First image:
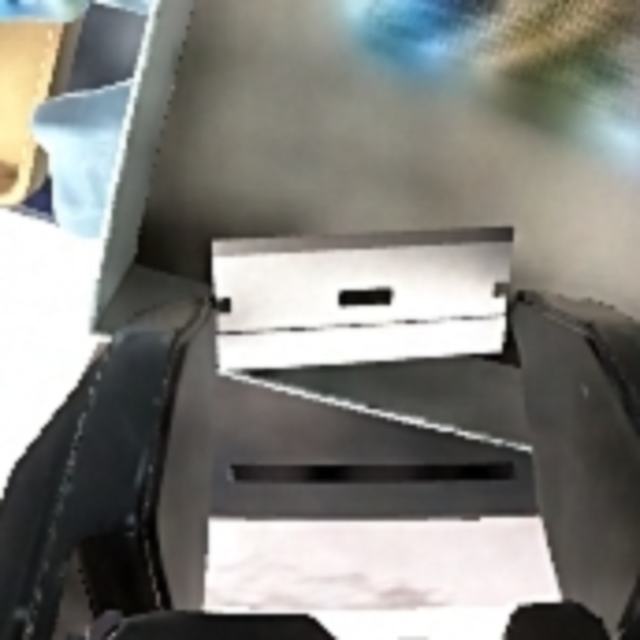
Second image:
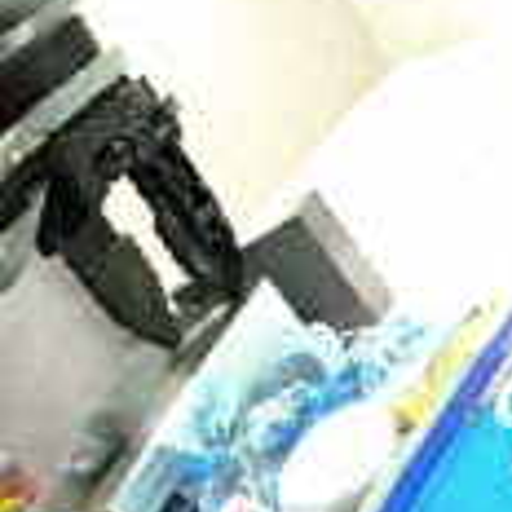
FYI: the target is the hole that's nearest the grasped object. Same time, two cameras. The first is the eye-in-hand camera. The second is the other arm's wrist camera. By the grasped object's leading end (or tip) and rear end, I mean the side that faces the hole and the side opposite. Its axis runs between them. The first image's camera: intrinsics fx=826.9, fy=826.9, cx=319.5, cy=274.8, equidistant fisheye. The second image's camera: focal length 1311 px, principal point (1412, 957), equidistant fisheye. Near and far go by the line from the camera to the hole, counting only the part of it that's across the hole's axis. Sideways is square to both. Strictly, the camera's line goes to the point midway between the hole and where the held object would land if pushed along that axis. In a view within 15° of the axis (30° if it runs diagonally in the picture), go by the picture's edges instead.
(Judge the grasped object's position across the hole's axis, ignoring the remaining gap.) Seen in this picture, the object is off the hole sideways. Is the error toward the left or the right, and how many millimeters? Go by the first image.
Toward the left, 2.2 mm

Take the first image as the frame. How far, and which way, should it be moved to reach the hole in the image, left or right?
2.2 mm right

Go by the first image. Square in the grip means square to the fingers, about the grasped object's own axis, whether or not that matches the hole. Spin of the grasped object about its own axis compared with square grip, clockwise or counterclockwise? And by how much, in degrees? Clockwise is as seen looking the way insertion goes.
6 degrees counterclockwise

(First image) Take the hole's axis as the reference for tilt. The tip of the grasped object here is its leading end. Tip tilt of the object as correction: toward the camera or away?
As correction, the tip should be tilted 5° toward the camera.

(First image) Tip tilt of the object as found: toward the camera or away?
As found, the tip is tilted 5° away from the camera.

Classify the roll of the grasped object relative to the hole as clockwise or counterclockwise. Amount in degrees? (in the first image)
7 degrees counterclockwise

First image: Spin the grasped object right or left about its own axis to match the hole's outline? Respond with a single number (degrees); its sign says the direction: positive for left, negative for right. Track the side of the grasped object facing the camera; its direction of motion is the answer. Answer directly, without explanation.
7
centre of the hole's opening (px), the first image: (374, 473)
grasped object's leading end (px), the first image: (363, 361)
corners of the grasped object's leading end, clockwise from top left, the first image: (219, 368), (498, 348), (501, 352), (219, 372)
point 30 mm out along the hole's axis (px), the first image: (382, 285)
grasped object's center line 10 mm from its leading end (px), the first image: (365, 297)
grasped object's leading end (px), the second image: (215, 310)
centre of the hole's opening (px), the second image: (227, 281)
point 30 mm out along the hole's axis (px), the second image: (197, 329)
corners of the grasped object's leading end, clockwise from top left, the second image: (189, 332), (242, 286), (243, 288), (190, 334)
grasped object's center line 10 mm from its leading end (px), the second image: (204, 325)
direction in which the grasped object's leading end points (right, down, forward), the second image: [-0.14, -0.87, 0.46]
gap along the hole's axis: 17.8 mm
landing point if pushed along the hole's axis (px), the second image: (233, 282)
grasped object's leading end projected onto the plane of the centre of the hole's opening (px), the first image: (360, 465)

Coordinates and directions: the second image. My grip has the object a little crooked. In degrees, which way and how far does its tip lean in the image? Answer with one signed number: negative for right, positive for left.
-5°

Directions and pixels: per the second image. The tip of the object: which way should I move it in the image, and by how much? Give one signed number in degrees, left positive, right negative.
5°
